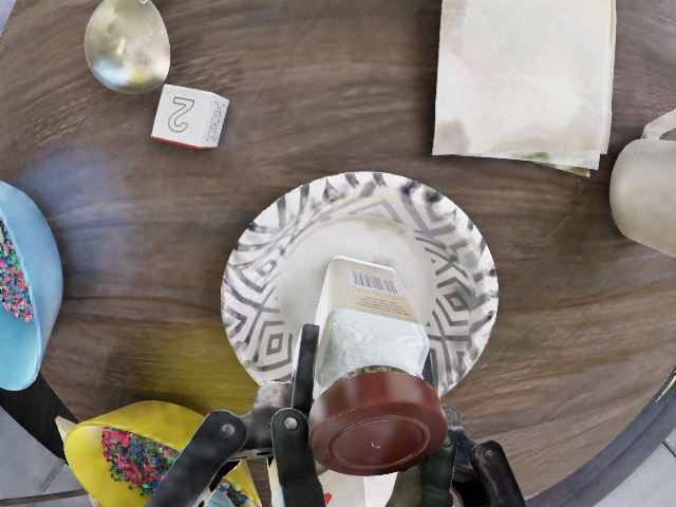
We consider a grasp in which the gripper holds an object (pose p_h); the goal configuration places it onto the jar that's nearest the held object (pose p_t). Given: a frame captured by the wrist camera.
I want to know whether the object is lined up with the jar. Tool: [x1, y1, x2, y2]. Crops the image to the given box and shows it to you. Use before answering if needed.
[250, 320, 430, 500]
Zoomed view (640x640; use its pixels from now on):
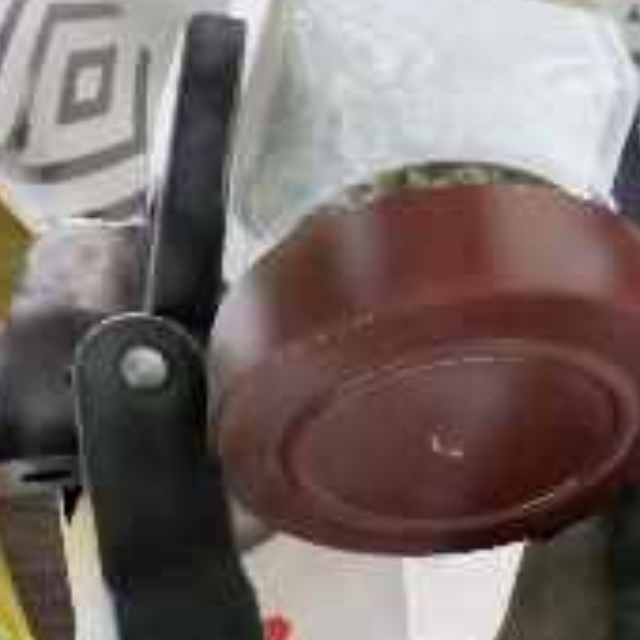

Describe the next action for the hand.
Swing the object's rear end 9° closer to the camera, pivoting on its leading end. Then slide it straight on.
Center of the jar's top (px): [440, 300]
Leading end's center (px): [445, 341]
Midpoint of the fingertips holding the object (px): [401, 82]
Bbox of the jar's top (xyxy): [242, 141, 632, 429]
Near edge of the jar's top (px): [416, 144]
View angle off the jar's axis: 42°
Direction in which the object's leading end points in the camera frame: [-0.04, -0.43, 0.90]
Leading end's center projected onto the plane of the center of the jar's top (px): [439, 300]
